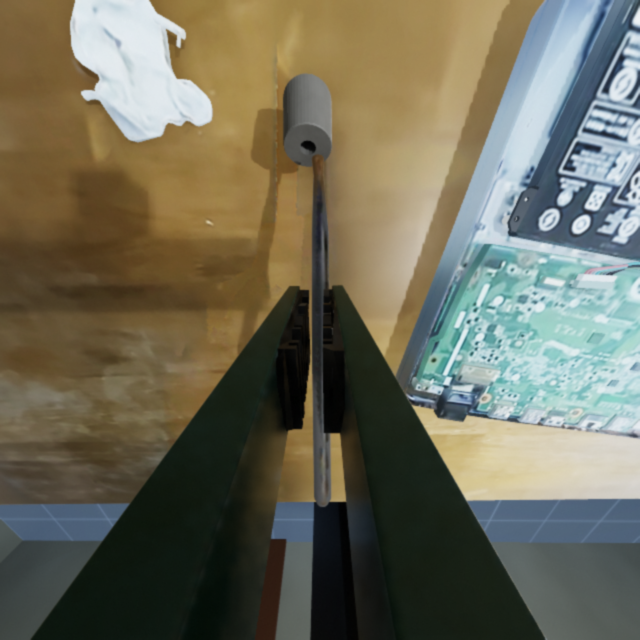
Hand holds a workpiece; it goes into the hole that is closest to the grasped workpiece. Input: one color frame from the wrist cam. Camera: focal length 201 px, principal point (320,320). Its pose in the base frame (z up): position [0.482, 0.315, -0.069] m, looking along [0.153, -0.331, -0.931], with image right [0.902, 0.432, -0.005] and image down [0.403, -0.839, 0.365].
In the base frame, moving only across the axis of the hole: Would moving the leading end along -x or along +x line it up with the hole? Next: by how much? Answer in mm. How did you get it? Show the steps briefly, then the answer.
Move right ≈ -4.1 mm, along [0.90, 0.43, -0.03]
Move farther from the camera ≈ 2.5 mm, along [0.14, -0.37, -0.92]
x: -4.1 × 0.9 + 2.5 × 0.14 = -3.3 mm
So: -x, 3.3 mm
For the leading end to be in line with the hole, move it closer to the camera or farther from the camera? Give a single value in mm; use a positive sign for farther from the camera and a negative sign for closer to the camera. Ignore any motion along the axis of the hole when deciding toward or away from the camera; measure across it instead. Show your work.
Leading end at (317,159), hole at (307,148)
Gap along the axis ≈ 7.1 mm
Pushed straight in, it lands at (317,142)
Its miss has a component of 5.2 px closer to the camera
Scale that way ≈ 2.11 px/mm
Offset = 5.2 / 2.11 = 2.5 mm
So: 2.5
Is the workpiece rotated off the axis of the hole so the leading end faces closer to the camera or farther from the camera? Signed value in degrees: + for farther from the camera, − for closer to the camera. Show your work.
If it were straight, the workpiece would be seen about 50° from end-on
It's seen about 51° from end-on
Its rear end leans 51 - 50 = 1° farther from the camera, so its leading end points closer to the camera
So: -1
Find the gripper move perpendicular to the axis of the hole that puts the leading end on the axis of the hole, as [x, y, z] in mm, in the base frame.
[-3.4, -2.7, -2.1]
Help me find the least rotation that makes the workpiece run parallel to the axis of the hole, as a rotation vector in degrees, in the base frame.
[-1, -1, 0]
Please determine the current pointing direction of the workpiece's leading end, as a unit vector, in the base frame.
[-0.42, 0.83, -0.37]
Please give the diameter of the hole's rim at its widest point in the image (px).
16 px
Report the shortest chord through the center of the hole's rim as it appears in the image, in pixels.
14 px
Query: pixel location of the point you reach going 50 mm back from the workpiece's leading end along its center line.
(319,278)
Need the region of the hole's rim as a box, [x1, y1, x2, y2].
[299, 140, 315, 154]
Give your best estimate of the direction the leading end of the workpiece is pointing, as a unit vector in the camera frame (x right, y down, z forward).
[-0.01, -1.00, 0.01]
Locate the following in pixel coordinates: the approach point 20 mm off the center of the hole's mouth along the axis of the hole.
(308,193)
